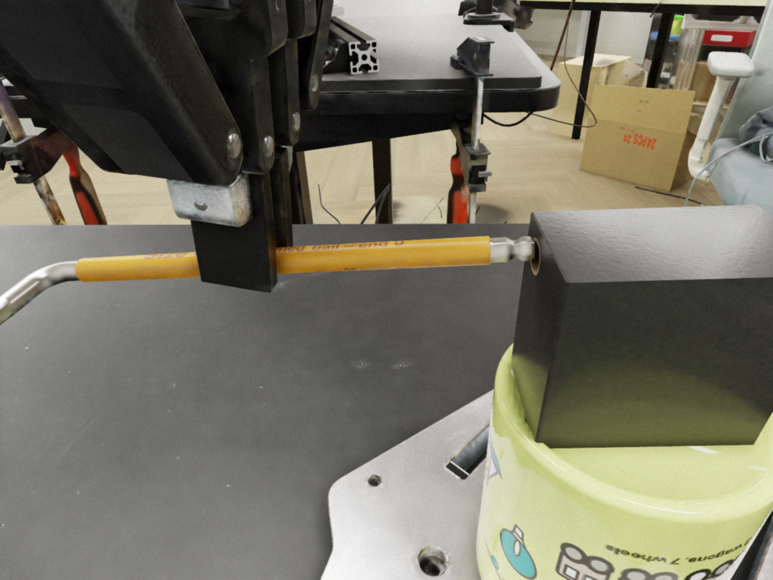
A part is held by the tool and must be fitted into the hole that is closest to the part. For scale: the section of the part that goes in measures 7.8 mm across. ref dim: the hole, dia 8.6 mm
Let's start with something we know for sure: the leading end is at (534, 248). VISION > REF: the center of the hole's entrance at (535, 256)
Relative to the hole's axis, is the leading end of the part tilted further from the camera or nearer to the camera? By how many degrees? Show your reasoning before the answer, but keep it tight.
If it were straight, the part would be seen about 75° from end-on
It's seen about 86° from end-on
Its back end leans 86 - 75 = 11° further from the camera, so its leading end points nearer to the camera
Final answer: 11° nearer
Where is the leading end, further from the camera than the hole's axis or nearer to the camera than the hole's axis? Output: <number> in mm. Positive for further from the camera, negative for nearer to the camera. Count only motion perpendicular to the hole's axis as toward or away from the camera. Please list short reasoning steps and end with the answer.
Leading end at (534, 248), hole at (535, 256)
Gap along the axis ≈ 0.9 mm
Pushed straight in, it lands at (538, 248)
Its miss has a component of 3.0 px nearer to the camera
Scale that way ≈ 0.99 px/mm
Offset = 3.0 / 0.99 = 3.0 mm
Final answer: -3.0
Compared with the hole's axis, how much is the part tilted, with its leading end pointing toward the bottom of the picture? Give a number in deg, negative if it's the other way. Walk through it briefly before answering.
Leading end at (534, 248)
50 mm back along its center line: (352, 257)
If it were straight, that would be at (346, 253)
The difference has a component of 3.6 px toward the bottom of the picture
At about 3.63 px/mm, that's 3.6 / 3.63 = 1.0 mm
Its back end leans asin(1.0 / 50) = 1° that way, so its leading end points toward the top of the picture
Final answer: -1
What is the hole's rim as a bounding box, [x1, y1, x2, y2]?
[531, 240, 539, 272]
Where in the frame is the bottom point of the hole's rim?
(535, 272)
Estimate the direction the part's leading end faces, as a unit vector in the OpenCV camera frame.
[0.98, -0.04, -0.22]
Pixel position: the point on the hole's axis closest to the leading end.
(531, 256)
